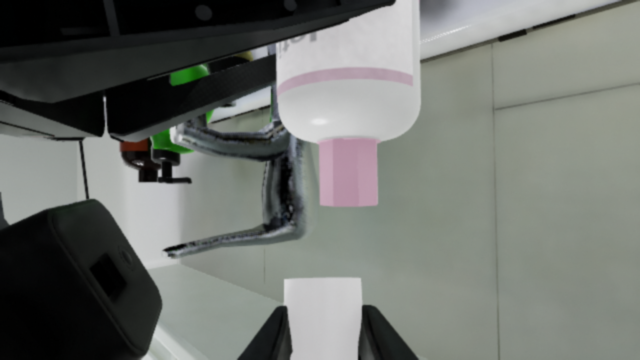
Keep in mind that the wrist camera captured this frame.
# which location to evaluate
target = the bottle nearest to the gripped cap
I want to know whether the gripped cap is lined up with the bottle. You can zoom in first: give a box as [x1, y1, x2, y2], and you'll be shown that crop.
[160, 110, 410, 360]
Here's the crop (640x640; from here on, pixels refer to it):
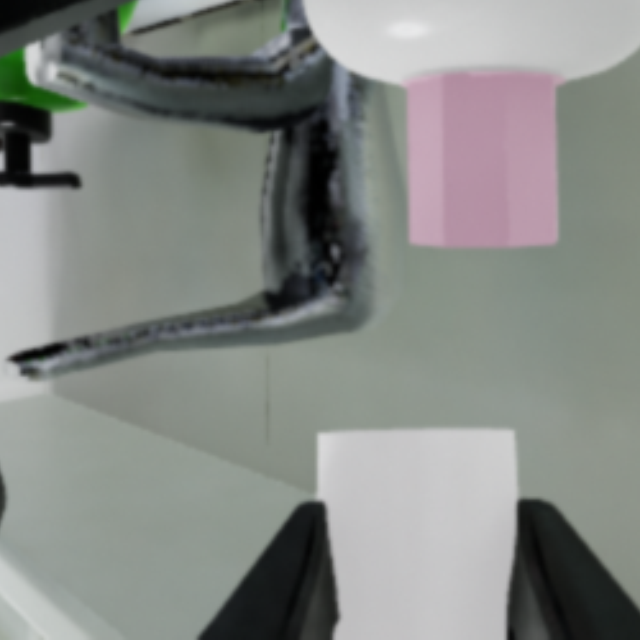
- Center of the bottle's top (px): (485, 242)
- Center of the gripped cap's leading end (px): (416, 432)
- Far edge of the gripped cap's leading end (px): (420, 435)
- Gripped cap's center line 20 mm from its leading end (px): (419, 617)
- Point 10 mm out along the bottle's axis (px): (486, 324)
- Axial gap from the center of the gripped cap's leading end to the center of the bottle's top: 2.29 cm
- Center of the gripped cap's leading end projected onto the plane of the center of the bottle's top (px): (413, 243)
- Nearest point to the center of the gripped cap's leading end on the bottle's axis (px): (488, 431)
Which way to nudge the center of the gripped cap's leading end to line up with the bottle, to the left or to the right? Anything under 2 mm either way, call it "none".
Right
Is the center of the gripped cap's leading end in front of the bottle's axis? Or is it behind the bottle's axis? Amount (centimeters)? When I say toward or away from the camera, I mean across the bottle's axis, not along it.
Can't tell exactly from this view: somewhere between 1.30 cm in front and 0.40 cm behind. I'd look again from closer, or from another side.
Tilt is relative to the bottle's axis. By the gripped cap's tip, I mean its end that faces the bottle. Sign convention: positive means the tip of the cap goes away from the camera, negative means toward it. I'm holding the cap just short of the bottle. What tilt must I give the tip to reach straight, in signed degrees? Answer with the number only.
-18
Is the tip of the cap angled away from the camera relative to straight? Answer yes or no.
yes
